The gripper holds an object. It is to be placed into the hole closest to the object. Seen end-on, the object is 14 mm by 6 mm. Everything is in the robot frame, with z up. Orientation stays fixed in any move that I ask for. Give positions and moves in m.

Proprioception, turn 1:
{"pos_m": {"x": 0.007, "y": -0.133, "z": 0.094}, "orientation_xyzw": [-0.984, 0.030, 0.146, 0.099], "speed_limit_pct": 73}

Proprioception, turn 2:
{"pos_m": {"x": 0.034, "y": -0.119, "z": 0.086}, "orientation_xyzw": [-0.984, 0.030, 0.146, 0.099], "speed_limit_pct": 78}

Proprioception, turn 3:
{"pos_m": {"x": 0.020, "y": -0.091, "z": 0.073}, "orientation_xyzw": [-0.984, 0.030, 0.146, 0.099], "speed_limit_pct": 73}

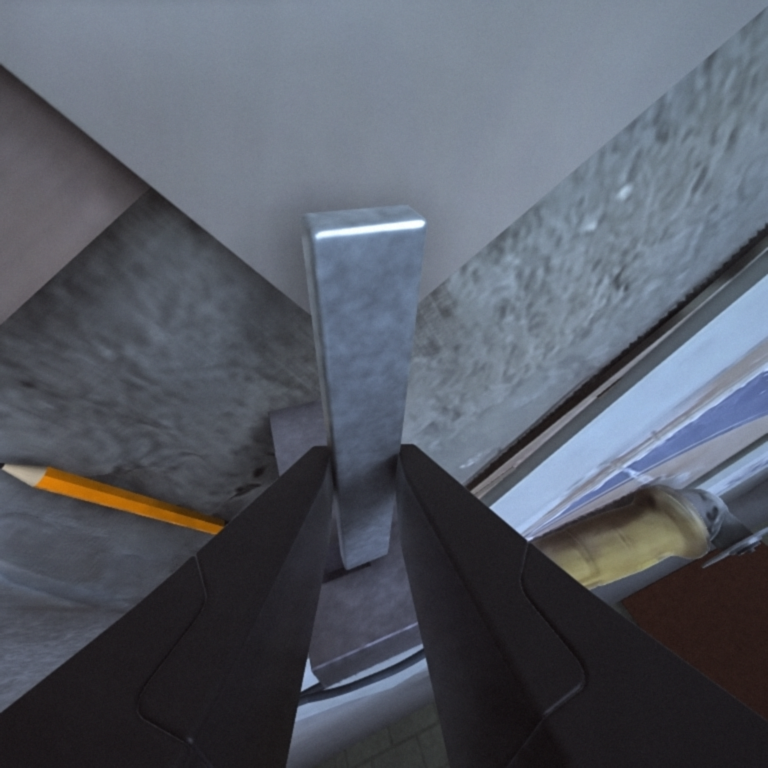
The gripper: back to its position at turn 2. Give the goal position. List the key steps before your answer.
Now at {"x": 0.020, "y": -0.091, "z": 0.073}
Move by {"x": 0.014, "y": -0.028, "z": 0.013}
x: 0.020 + 0.014 = 0.034
y: -0.091 - 0.028 = -0.119
z: 0.073 + 0.013 = 0.086
So: {"x": 0.034, "y": -0.119, "z": 0.086}
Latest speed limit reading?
73%
